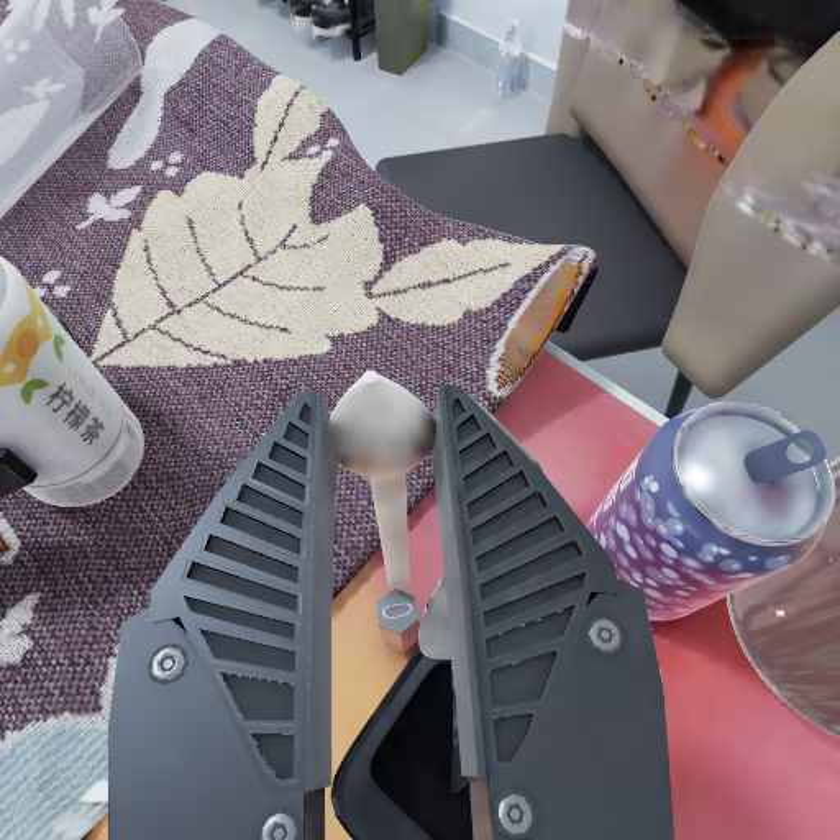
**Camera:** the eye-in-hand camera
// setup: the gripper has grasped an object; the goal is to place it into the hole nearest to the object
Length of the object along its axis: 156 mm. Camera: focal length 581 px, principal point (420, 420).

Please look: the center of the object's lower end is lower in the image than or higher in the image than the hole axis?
higher
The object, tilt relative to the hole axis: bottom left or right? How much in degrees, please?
0°
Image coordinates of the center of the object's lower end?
(399, 584)
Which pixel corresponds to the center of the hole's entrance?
(397, 610)
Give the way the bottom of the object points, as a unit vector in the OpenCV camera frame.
[0.00, 0.48, 0.88]
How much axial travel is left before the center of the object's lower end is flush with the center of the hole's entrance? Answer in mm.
Unclear from nearly end-on: about 0 to 16 mm. A look from the side would help.
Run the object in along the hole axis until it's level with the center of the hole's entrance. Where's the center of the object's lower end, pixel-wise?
(399, 586)
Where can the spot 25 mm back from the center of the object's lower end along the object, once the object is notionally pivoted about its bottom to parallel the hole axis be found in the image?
(397, 568)
